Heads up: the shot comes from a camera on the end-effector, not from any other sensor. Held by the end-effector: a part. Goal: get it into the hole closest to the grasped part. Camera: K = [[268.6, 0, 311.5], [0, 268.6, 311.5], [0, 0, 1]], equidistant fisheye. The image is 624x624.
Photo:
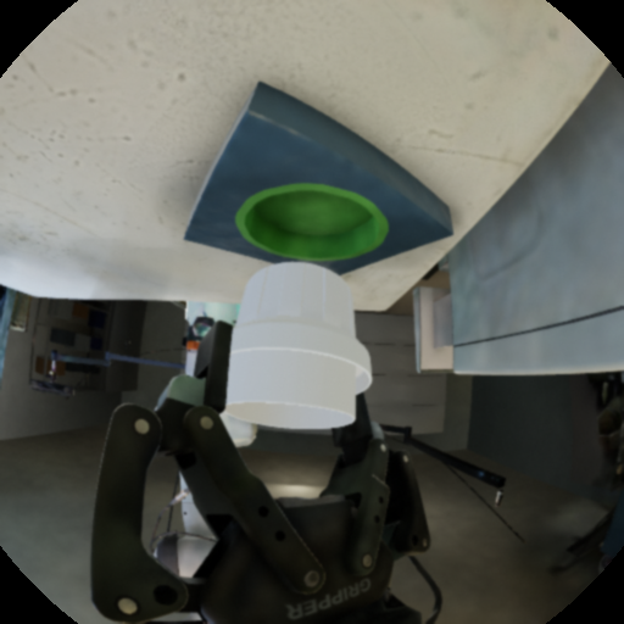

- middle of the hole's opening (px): (311, 231)
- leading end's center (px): (298, 297)
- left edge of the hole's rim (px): (245, 227)
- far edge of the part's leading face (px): (296, 324)
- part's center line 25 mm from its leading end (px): (294, 338)
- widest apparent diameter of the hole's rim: 135 px
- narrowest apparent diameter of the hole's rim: 67 px
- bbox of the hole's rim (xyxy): [244, 190, 379, 258]
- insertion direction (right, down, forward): [0.06, -0.98, 0.21]
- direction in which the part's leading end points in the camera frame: [0.05, -0.83, 0.55]
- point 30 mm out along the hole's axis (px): (306, 293)
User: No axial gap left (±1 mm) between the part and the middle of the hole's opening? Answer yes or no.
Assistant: no
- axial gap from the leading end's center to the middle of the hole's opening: 23 mm
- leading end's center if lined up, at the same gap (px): (307, 279)
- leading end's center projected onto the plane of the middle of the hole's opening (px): (301, 257)
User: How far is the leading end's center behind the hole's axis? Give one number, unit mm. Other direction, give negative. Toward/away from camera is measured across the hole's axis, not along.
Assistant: 32
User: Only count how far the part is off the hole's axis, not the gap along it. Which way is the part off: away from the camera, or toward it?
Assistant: away
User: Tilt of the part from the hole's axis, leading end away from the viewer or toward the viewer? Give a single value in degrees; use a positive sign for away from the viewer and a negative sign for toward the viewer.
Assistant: 21
